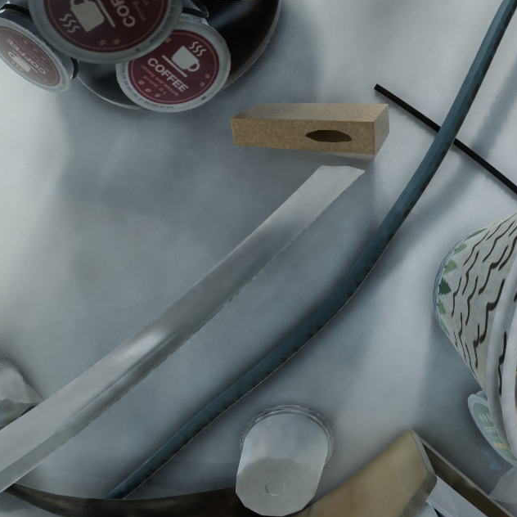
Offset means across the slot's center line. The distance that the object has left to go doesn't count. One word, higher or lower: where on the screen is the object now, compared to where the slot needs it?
lower
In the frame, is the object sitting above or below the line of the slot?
Below
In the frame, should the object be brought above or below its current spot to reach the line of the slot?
Above
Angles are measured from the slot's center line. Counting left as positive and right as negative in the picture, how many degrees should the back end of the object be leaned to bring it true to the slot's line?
2.9°
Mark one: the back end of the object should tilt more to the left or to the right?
left
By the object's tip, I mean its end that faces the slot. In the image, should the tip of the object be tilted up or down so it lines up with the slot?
up
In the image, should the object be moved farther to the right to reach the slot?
No
